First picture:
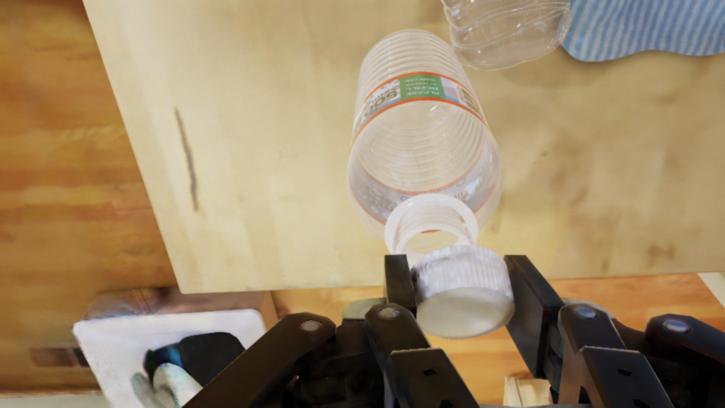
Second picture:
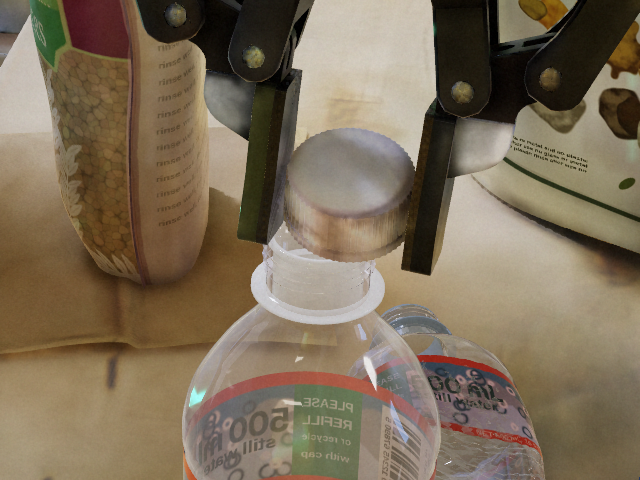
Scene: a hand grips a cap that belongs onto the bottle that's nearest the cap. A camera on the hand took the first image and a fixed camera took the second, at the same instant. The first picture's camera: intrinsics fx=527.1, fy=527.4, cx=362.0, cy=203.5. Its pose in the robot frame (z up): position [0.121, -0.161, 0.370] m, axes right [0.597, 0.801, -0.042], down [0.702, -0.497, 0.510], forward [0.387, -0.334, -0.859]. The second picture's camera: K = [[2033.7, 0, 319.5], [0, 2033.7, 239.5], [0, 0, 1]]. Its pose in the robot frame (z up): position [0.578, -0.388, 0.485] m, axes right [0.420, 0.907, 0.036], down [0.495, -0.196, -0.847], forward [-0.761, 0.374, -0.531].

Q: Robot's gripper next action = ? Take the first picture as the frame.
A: Tilt the cap's rear end 16° toward the viewer, pivoting on its leading end. Move the cap 6.4 mm to the left and 2.1 mm toward the viewer. Then push it straight on.
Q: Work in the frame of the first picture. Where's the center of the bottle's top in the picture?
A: (434, 258)
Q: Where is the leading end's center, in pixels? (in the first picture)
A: (457, 274)
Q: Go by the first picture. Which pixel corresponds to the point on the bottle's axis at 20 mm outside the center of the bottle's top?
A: (439, 299)
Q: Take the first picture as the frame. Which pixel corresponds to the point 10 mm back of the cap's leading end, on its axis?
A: (461, 301)
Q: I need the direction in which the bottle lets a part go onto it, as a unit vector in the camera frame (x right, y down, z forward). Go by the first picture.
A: [0.04, -0.51, 0.86]
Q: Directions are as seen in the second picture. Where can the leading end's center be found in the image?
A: (348, 215)
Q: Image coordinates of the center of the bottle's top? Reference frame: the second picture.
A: (320, 234)
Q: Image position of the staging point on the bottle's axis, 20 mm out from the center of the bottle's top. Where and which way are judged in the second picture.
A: (323, 161)
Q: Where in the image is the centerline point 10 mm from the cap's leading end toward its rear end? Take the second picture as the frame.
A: (350, 185)
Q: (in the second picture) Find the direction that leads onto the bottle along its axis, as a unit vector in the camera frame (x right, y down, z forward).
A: [-0.04, 0.85, 0.53]
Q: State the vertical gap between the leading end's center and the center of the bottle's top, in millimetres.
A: 7.0 mm
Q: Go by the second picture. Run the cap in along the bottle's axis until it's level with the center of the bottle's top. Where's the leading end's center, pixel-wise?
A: (347, 240)
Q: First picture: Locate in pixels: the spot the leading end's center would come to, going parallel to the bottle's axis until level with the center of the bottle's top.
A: (454, 260)
